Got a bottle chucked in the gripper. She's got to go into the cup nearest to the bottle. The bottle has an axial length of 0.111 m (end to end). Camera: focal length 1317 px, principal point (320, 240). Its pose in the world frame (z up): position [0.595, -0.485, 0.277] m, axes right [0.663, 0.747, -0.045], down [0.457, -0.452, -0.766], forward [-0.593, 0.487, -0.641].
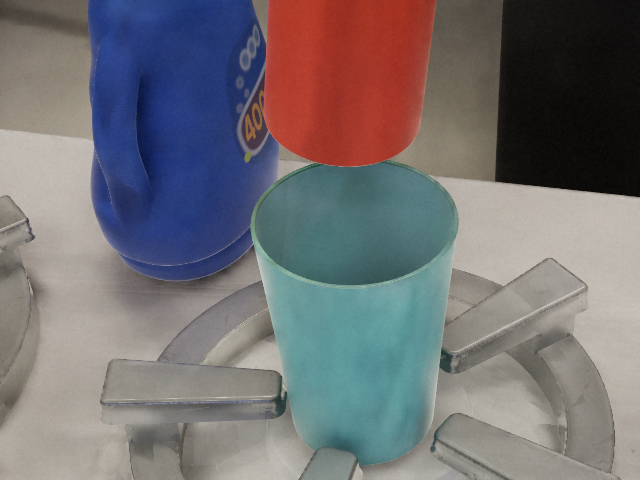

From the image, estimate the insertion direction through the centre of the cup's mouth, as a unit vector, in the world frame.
[0.00, 0.00, -1.00]
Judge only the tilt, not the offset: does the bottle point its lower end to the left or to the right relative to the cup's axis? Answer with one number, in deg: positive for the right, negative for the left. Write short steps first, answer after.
Lower end at (341, 119)
20 mm back along its center line: (348, 44)
If it were straight, that would be at (338, 41)
The difference has a component of 9.7 px to the right
At about 4.71 px/mm, that's 9.7 / 4.71 = 2.1 mm
Its upper end leans asin(2.1 / 20) = 6° that way, so its lower end points to the left
Answer: -6
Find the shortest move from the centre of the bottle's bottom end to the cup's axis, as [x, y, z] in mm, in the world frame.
[0.9, 1.7, 0.0]
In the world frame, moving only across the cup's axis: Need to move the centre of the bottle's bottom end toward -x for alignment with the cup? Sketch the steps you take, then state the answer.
Move to the right ≈ 1.9 mm, along [0.66, 0.75, 0.00]
Move away from the viewer ≈ 0.4 mm, along [-0.75, 0.66, 0.00]
x: 1.9 × 0.66 + 0.4 × -0.75 = 1.0 mm
Answer: no
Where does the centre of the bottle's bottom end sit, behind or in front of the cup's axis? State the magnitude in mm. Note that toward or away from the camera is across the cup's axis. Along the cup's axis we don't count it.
in front, 0.4 mm
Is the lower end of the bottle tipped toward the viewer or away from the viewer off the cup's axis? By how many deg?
away, 3°
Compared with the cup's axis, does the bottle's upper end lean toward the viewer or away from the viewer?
toward
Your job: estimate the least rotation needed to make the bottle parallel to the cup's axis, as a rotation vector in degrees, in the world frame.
[2, -6, 0]
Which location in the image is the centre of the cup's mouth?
(354, 218)
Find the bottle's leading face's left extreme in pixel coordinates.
(263, 115)
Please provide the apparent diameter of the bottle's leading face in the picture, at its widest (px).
157 px
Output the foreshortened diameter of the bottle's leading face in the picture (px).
96 px
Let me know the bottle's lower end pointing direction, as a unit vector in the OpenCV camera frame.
[-0.06, 0.73, 0.68]
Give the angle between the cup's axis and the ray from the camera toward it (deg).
51°
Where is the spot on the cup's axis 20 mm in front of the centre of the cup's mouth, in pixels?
(351, 150)
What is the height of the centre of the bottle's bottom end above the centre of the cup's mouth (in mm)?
29.0 mm
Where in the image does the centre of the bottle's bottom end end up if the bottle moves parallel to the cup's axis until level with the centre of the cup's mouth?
(346, 220)
